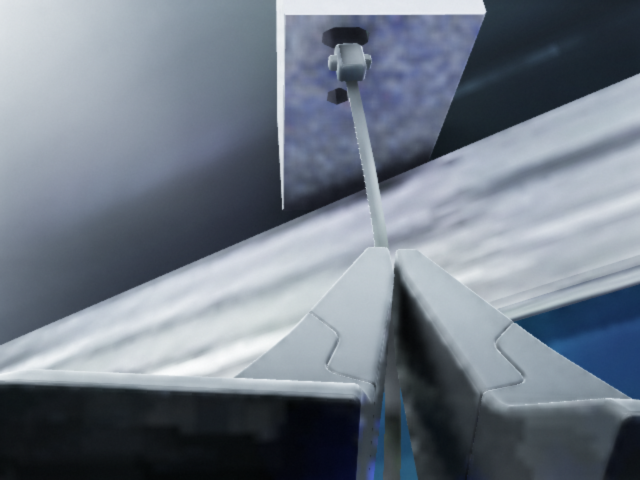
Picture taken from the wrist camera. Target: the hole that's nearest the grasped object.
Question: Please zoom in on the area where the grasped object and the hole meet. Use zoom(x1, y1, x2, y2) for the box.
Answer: zoom(250, 0, 430, 180)
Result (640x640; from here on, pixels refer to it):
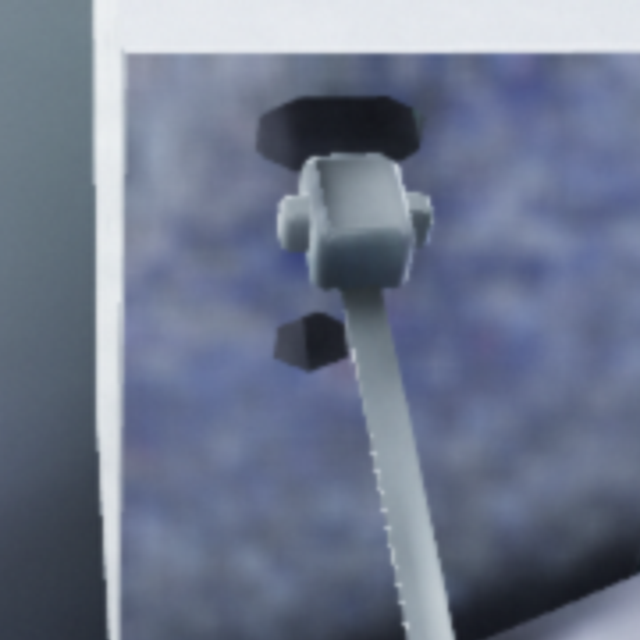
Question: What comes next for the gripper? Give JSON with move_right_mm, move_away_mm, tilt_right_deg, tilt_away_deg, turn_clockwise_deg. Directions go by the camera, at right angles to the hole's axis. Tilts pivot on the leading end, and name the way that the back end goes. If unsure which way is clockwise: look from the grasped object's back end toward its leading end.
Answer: {"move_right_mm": 0.0, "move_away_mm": 1.5, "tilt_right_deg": 0, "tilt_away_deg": 4, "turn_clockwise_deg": 0}
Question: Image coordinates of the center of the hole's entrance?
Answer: (339, 136)
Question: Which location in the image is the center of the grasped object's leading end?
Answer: (346, 177)
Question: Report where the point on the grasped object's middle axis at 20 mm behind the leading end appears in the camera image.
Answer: (373, 373)
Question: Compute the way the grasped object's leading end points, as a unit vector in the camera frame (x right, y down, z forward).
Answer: [-0.07, -0.85, 0.53]
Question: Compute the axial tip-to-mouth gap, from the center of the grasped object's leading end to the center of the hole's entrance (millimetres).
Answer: 5.9
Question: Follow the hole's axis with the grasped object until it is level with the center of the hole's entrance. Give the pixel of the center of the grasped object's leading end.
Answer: (338, 120)
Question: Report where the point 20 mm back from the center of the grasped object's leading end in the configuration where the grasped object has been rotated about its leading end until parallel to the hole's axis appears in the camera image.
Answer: (375, 387)
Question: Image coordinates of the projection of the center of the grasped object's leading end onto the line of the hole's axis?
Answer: (347, 192)
